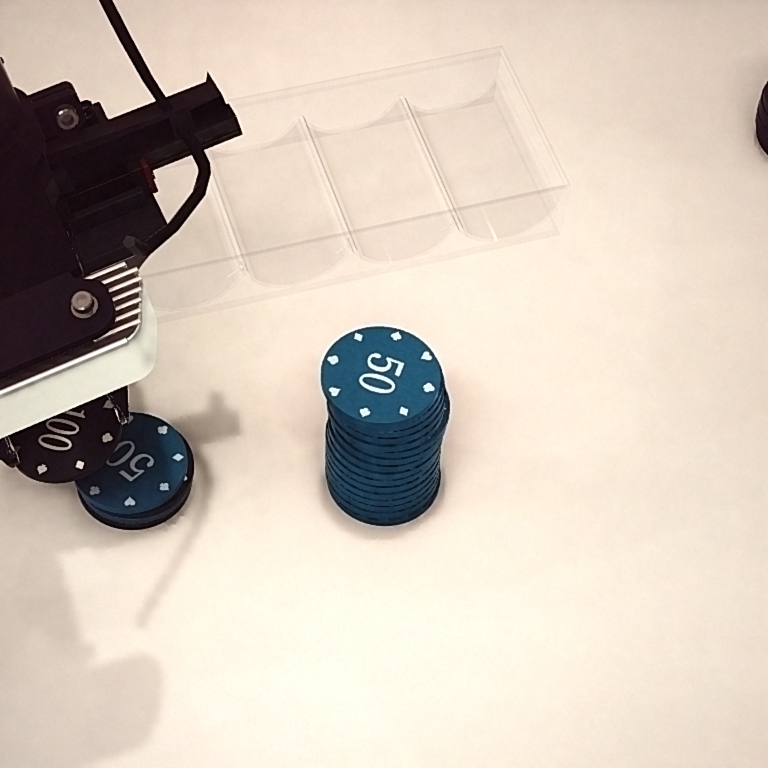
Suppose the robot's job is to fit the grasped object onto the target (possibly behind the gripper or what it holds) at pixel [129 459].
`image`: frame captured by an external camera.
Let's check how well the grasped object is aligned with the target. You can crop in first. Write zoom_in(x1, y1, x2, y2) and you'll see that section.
zoom_in(0, 300, 270, 570)
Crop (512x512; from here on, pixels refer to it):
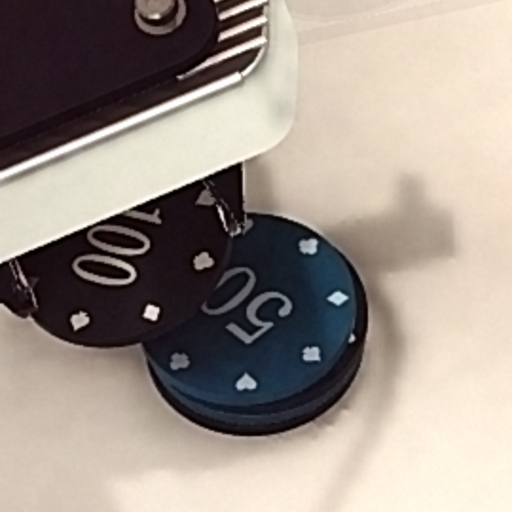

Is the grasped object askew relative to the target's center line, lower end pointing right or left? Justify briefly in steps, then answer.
Lower end at (122, 249)
10 mm back along its center line: (106, 219)
If it were straight, that would be at (116, 216)
The difference has a component of 10.5 px left
At about 6.03 px/mm, that's 10.5 / 6.03 = 1.7 mm
Its upper end leans asin(1.7 / 10) = 10° that way, so its lower end points right
Final answer: right

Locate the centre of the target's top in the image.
(244, 302)

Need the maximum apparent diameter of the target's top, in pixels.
222

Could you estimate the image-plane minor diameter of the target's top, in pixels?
183

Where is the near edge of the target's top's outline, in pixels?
(258, 396)

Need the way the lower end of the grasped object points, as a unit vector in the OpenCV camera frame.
[0.12, 0.53, 0.84]

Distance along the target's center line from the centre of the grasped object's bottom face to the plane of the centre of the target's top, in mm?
17.0 mm

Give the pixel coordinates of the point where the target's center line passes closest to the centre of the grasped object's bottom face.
(238, 247)

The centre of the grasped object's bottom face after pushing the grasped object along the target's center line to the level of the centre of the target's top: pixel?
(130, 304)

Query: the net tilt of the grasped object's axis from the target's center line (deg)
10
